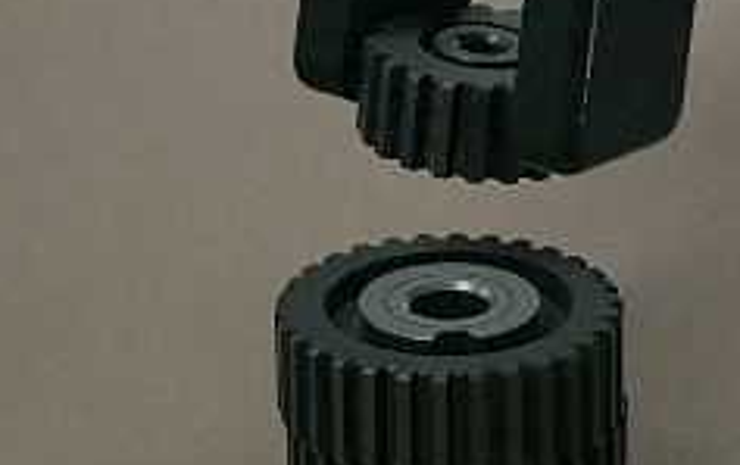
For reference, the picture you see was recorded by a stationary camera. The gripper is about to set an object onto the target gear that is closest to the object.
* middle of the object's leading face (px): (473, 139)
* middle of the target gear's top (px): (449, 300)
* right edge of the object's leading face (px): (591, 149)
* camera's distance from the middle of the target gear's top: 54.3 cm
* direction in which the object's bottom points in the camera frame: [-0.10, 0.88, 0.46]
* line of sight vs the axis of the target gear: 65 degrees
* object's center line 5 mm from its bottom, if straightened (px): (473, 90)
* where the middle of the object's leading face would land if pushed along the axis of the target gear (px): (474, 237)
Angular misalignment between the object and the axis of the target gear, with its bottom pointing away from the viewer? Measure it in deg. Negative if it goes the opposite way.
-1
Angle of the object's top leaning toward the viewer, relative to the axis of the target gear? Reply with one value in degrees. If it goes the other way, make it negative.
-1
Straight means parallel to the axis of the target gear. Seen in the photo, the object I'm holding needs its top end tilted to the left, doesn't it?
Yes
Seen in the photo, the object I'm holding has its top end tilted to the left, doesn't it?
No
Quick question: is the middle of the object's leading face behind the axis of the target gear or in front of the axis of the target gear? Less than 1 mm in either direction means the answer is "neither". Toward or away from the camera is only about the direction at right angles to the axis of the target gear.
behind
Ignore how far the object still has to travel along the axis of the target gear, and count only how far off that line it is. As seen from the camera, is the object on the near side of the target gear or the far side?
far
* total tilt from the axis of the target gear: 6 degrees
